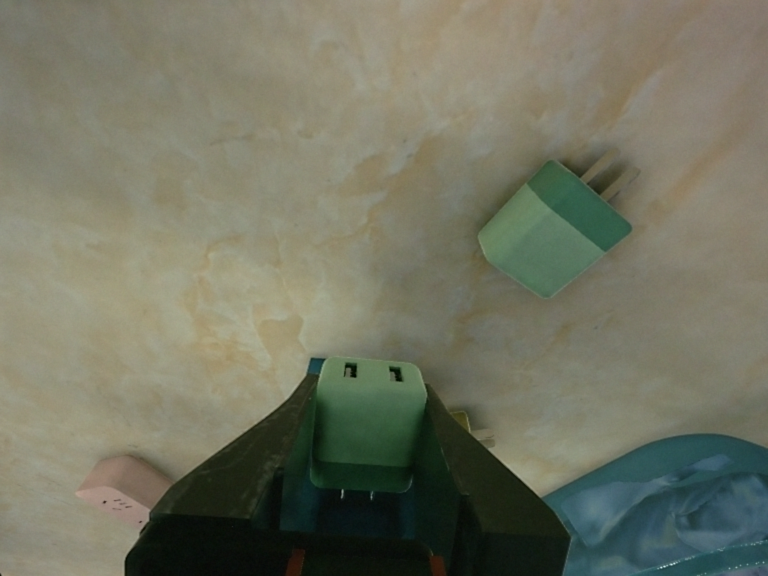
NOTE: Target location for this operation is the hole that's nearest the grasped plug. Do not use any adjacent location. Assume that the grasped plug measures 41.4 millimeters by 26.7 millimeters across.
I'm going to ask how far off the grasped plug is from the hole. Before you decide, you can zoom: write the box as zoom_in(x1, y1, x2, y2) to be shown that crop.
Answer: zoom_in(220, 296, 500, 576)
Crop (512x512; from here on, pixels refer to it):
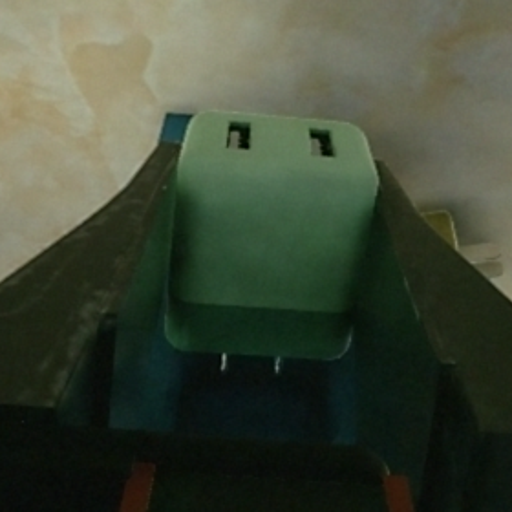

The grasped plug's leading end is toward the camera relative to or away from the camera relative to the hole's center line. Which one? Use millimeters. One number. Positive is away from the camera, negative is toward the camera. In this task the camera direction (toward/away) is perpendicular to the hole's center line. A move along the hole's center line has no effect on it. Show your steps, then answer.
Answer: Leading end at [250, 370], hole at [256, 375]
Gap along the axis ≈ 6.8 mm
Pushed straight in, it lands at [249, 382]
Its miss has a component of 7.9 px toward the camera
Scale that way ≈ 4.4 px/mm
Offset = 7.9 / 4.4 = 1.8 mm
=> -1.8

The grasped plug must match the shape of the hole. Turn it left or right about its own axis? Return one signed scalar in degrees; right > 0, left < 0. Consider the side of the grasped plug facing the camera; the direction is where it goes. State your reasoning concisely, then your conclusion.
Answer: Across its leading end, its midline runs from [221, 368] to [280, 372]
Matched to the hole, that would run from [221, 367] to [280, 373]
So it's rolled about 2° right
=> -2

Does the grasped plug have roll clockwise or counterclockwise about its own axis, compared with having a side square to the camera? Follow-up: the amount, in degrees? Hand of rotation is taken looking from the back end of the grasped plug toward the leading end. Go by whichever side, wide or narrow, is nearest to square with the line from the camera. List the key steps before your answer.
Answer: Across its leading end, its midline runs from [221, 368] to [280, 372]
Square to the camera, that would run from [221, 366] to [279, 374]
So it's rolled about 5° counterclockwise
=> counterclockwise, 5°

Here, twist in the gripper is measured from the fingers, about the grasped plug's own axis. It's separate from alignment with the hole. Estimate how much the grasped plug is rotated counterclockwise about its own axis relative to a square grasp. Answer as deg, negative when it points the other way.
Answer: 1

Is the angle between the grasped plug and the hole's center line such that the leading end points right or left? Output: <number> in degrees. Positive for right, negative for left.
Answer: -1

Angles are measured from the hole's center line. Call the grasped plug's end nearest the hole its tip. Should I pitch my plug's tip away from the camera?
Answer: Yes.

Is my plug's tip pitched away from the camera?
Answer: No.
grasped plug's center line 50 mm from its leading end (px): [274, 186]
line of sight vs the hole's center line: 23°
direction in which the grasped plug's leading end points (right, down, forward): [-0.12, 0.96, 0.24]
